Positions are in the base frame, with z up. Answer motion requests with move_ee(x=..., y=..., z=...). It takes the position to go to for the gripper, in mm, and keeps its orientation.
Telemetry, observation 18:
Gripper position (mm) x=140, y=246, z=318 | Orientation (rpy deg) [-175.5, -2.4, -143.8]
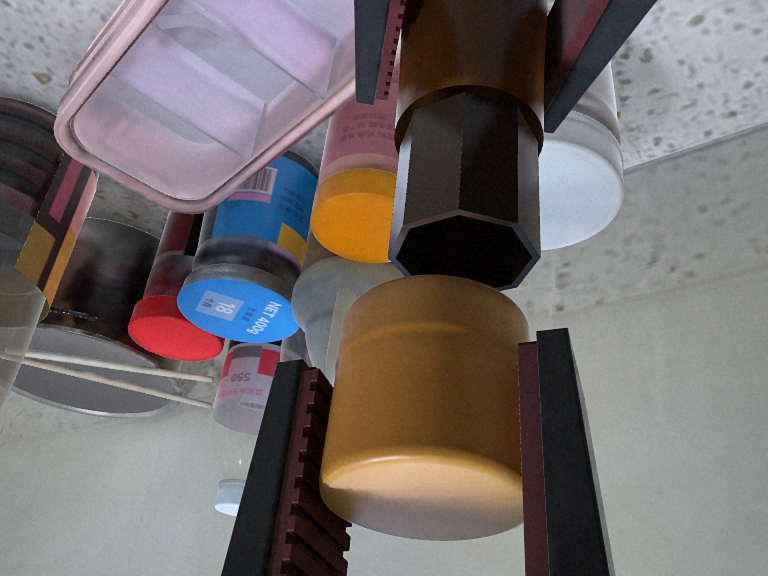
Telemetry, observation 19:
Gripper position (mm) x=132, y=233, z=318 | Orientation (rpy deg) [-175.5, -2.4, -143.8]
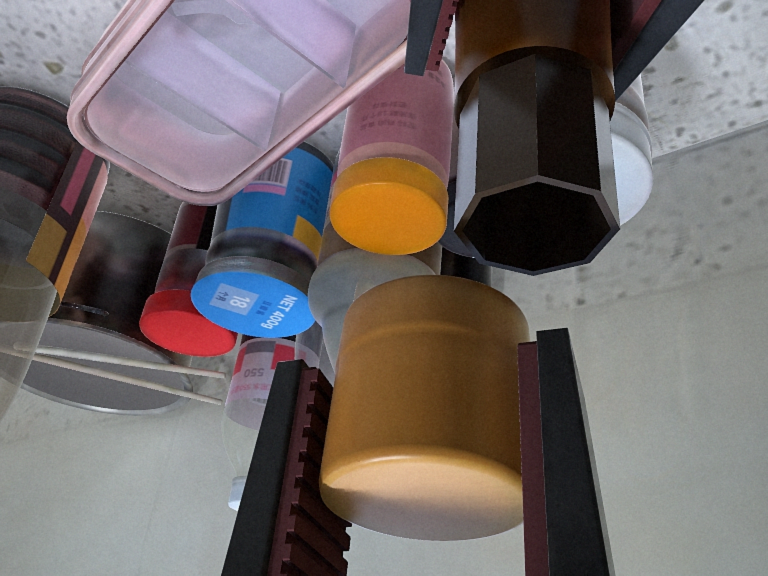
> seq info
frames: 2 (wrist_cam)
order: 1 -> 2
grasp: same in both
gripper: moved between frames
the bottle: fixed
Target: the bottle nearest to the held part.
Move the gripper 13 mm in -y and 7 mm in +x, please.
move_ee(x=139, y=220, z=318)

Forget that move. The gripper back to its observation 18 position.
move_ee(x=140, y=246, z=318)
